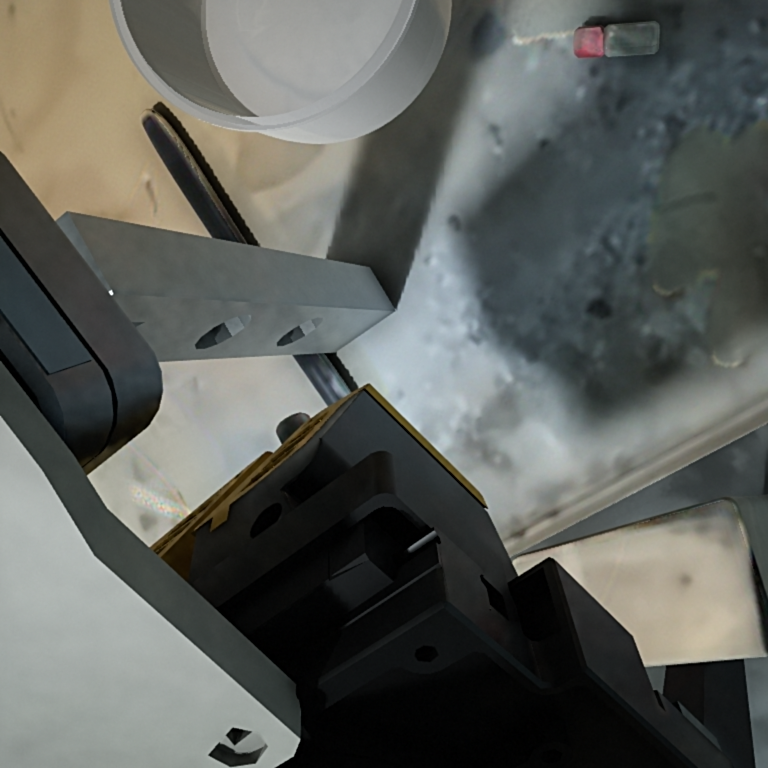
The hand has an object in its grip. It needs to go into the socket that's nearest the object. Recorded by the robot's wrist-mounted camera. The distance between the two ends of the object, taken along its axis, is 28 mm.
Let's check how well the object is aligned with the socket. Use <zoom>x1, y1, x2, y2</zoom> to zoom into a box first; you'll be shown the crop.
<zoom>120, 270, 340, 490</zoom>
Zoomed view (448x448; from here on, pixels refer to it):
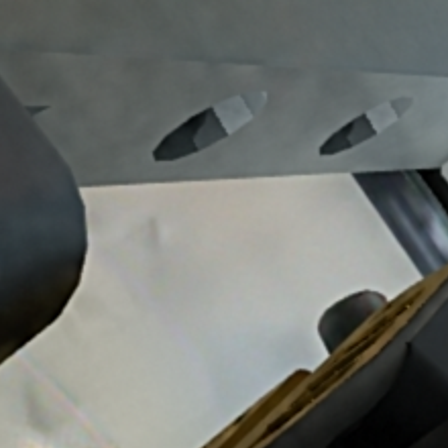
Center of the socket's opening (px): [210, 126]
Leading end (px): [347, 307]
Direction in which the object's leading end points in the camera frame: [-0.48, -0.82, 0.33]
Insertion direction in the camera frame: [-0.51, -0.85, 0.13]
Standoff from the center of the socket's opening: 25 mm
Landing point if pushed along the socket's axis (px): [234, 112]
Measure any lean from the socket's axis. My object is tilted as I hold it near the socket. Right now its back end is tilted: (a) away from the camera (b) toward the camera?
b
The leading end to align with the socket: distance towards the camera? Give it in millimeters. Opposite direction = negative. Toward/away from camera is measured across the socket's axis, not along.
-1
